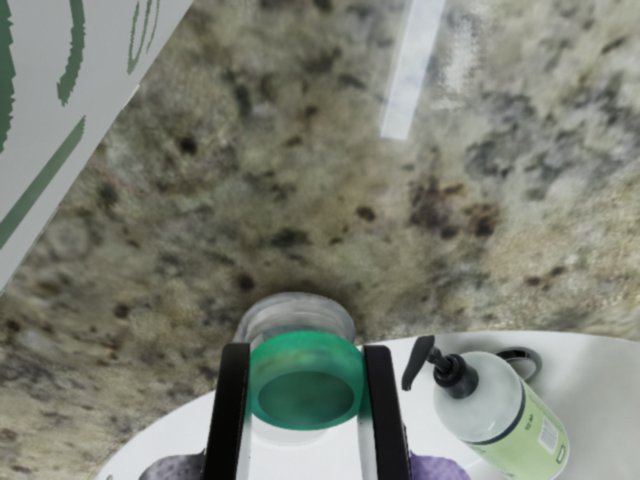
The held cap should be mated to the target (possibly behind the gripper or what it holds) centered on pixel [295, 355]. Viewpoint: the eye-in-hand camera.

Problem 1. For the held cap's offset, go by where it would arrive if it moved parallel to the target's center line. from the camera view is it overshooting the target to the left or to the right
to the right
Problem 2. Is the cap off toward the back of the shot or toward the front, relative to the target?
Toward the back
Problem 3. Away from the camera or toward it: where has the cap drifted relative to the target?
Away from it
